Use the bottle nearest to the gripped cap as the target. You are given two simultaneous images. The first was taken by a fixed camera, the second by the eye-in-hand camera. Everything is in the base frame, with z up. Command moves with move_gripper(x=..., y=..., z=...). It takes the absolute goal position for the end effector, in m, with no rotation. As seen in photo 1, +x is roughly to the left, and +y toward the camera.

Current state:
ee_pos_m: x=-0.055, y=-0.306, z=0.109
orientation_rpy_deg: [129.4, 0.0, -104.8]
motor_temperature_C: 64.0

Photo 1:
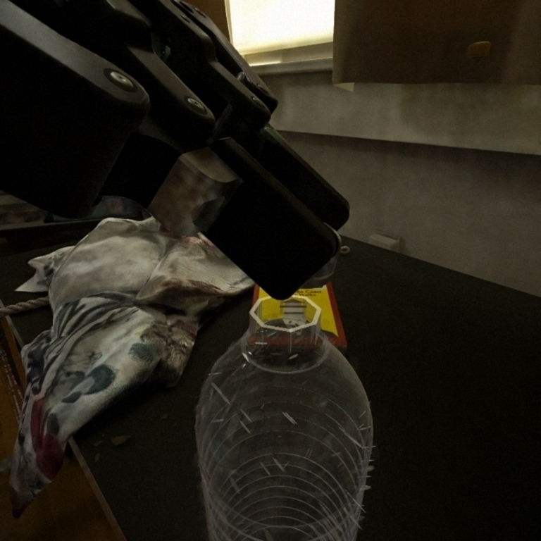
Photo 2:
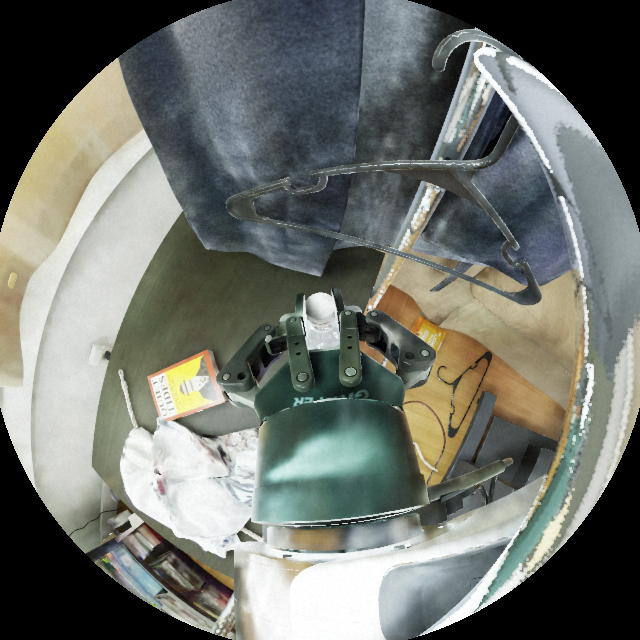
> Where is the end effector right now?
x=-0.055, y=-0.306, z=0.109
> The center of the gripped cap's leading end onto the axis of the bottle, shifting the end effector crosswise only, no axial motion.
move_gripper(x=-0.055, y=-0.306, z=0.109)
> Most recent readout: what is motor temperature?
64.0 C
